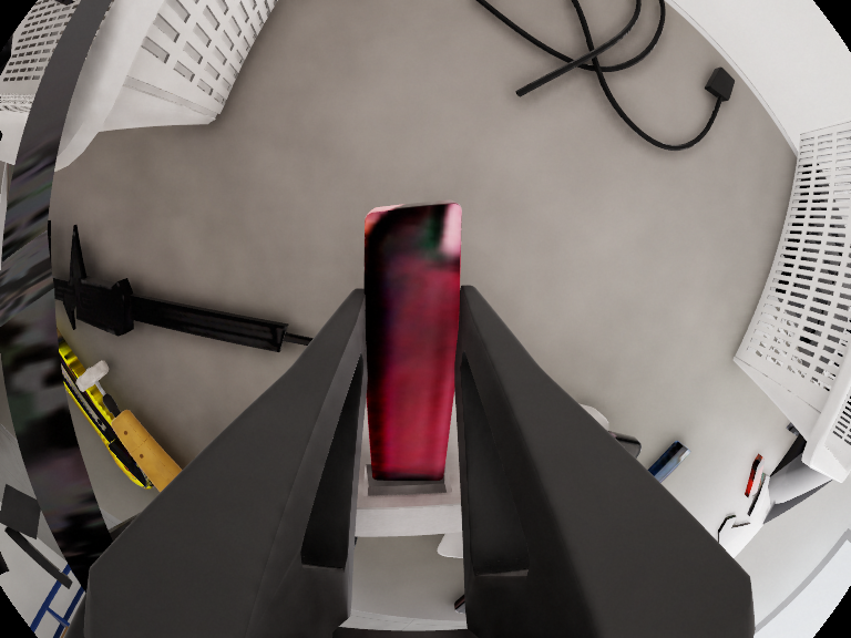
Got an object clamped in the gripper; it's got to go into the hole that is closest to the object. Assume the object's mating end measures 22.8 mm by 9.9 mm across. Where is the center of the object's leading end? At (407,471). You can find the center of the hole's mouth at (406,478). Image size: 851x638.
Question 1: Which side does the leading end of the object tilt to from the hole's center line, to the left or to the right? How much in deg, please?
Left, 1 degree
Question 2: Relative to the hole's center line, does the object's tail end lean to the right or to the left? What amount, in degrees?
Right, 1 degree
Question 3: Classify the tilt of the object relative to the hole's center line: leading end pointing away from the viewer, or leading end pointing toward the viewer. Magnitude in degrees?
Away, 6 degrees
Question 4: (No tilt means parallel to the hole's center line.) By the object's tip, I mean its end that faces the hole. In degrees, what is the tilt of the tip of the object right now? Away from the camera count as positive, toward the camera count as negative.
+6°
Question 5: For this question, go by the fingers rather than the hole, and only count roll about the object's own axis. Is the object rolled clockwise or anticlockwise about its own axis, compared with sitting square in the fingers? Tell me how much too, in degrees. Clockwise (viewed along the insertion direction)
0 degrees
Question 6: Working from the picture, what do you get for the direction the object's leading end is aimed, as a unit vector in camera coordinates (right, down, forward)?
[-0.03, 0.92, 0.40]
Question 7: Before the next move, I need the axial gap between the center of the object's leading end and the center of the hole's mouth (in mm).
3 mm
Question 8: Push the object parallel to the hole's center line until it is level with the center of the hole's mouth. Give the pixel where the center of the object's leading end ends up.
(408,478)
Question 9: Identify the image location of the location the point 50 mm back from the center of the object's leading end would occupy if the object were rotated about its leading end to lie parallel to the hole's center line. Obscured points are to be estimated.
(403,326)
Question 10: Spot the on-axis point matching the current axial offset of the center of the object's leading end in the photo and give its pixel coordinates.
(406,471)
